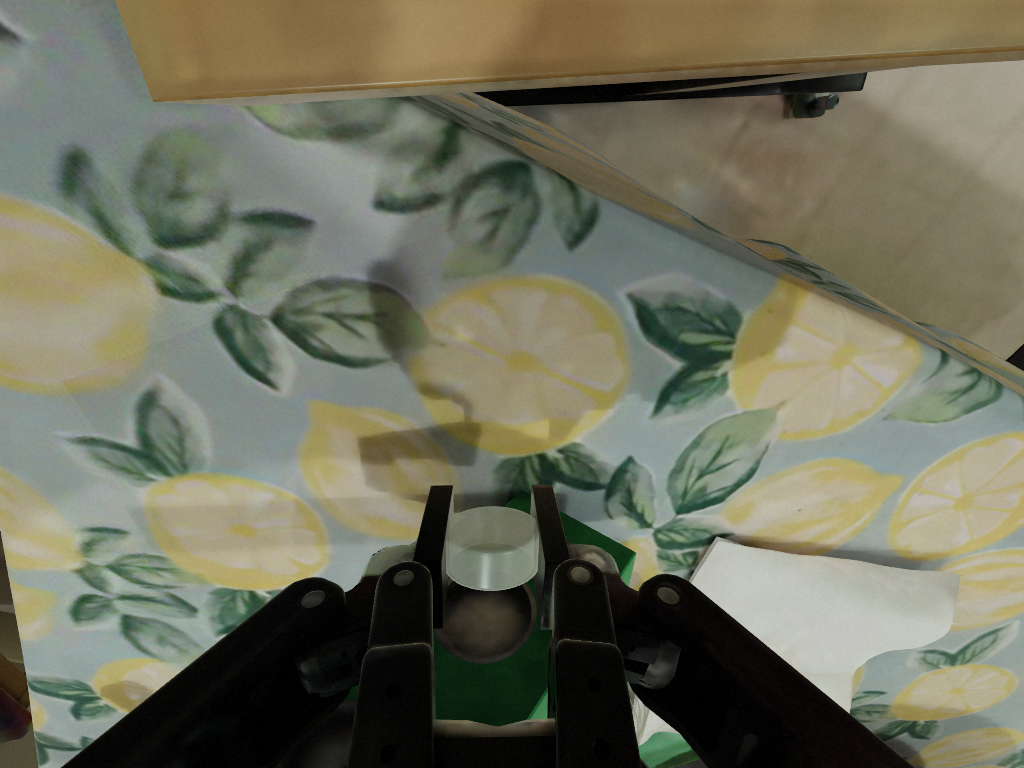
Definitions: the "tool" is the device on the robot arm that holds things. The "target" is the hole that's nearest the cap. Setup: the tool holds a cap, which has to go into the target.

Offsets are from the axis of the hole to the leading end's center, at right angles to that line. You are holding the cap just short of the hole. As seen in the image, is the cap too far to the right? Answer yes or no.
Yes
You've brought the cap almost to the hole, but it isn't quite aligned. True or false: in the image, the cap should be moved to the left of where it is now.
True
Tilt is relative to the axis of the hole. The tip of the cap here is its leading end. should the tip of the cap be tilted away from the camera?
yes
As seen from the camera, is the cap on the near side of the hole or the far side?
near
